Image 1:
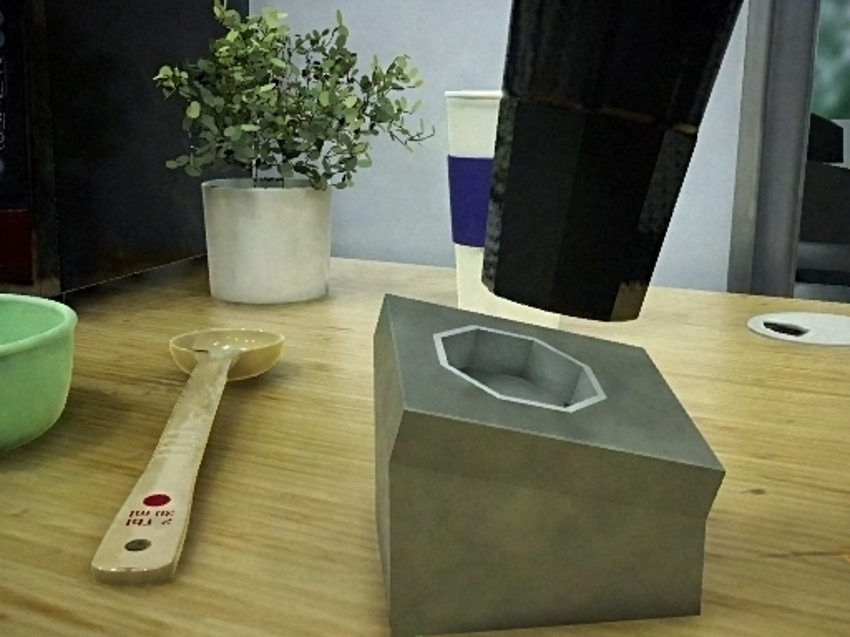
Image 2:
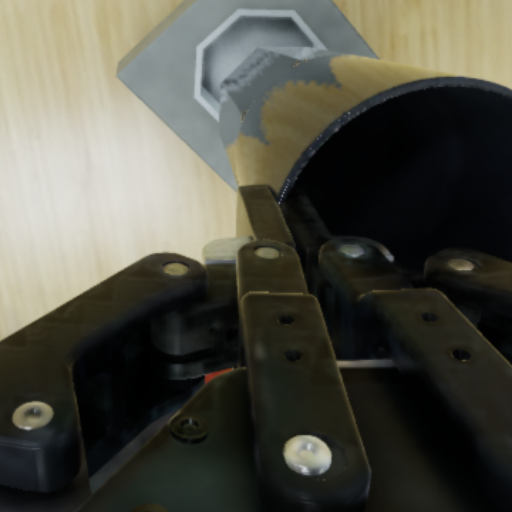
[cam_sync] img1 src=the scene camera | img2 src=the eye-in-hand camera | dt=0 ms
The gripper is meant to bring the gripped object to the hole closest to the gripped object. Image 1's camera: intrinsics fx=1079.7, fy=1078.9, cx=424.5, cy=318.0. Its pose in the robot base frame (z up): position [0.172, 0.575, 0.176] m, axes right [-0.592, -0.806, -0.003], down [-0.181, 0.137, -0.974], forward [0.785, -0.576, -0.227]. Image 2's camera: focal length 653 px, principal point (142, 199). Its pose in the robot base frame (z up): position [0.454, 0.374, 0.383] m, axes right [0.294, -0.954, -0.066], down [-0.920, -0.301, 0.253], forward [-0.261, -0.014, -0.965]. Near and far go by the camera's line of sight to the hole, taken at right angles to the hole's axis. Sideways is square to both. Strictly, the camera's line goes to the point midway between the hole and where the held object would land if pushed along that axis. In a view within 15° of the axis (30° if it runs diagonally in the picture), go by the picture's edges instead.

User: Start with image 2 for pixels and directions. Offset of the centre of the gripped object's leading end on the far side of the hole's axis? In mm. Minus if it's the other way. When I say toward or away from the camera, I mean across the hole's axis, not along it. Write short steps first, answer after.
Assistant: Image 2: leading end at (276, 105), hole at (259, 74)
Image 1: leading end at (557, 303), hole at (518, 365)
Let g be the gap along the axis, d the offset away from image 2's camera, and s the offset to the right in image 2
s ≈ 2.3 mm
In image 2 it looks 15.1 mm out along the axis: 0.38 g + 0.92 d - 0.01 s = 15.1
In image 1 it looks 24.4 mm out along the axis: 0.93 g - 0.02 d + 0.37 s = 24.4
Solving: g = 25.4 mm, d = 5.9 mm
Final answer: 5.9
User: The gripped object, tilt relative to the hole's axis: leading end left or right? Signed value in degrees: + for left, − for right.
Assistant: 10
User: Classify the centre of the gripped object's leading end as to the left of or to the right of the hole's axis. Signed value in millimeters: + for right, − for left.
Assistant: 2.3
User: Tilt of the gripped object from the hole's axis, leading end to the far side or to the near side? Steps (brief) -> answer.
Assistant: Leading end at (276, 105)
50 mm back along its center line: (315, 140)
If it were straight, that would be at (296, 161)
The difference has a component of 12.1 px to the near side
At about 2.39 px/mm, that's 12.1 / 2.39 = 5.1 mm
Its tail end leans asin(5.1 / 50) = 6° that way, so its leading end points to the far side
Final answer: Far side
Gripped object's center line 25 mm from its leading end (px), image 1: (573, 231)
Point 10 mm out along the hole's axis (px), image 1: (526, 340)
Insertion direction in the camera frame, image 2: [0.03, -0.53, 0.85]
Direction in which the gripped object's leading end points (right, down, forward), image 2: [-0.09, -0.38, 0.92]
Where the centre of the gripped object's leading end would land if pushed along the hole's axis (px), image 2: (267, 83)
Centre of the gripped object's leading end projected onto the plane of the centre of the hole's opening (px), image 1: (535, 369)
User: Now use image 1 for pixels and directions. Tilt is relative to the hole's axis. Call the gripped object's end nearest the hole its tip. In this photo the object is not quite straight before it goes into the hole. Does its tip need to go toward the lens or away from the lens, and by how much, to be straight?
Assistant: Away from the lens, 10°
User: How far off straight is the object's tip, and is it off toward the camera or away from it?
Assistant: 10°, toward the camera
